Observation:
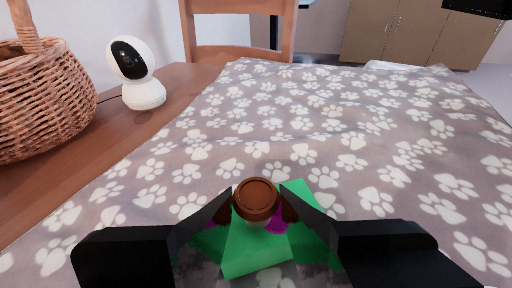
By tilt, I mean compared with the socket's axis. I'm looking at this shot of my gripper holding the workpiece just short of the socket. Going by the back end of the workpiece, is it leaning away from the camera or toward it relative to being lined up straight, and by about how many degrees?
Toward the camera, 8°
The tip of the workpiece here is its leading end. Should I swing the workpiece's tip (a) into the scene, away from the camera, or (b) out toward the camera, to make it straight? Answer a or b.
b
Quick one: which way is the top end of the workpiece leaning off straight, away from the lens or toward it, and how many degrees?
Toward the lens, 8°
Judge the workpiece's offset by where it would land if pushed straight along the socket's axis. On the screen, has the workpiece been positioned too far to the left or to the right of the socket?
It has been positioned too far to the left.
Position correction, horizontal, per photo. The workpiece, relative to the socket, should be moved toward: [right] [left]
Right
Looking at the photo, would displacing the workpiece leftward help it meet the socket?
No
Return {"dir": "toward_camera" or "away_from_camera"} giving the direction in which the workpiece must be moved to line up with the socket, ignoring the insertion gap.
{"dir": "away_from_camera"}
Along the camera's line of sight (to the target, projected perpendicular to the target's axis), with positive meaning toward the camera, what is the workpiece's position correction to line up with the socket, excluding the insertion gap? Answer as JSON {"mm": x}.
{"mm": -2}
